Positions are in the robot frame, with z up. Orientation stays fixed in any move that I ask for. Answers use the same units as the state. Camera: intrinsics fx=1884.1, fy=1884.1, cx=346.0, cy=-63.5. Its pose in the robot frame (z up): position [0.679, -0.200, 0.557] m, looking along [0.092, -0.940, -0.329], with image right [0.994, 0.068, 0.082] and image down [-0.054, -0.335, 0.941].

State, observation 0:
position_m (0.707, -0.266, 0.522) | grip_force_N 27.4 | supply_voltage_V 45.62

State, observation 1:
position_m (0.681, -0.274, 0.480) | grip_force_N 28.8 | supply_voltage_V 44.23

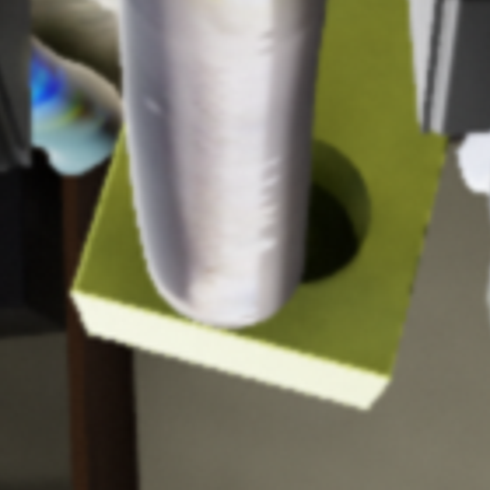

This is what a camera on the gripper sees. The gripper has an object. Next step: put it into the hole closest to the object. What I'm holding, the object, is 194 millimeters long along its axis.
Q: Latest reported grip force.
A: 28.8 N
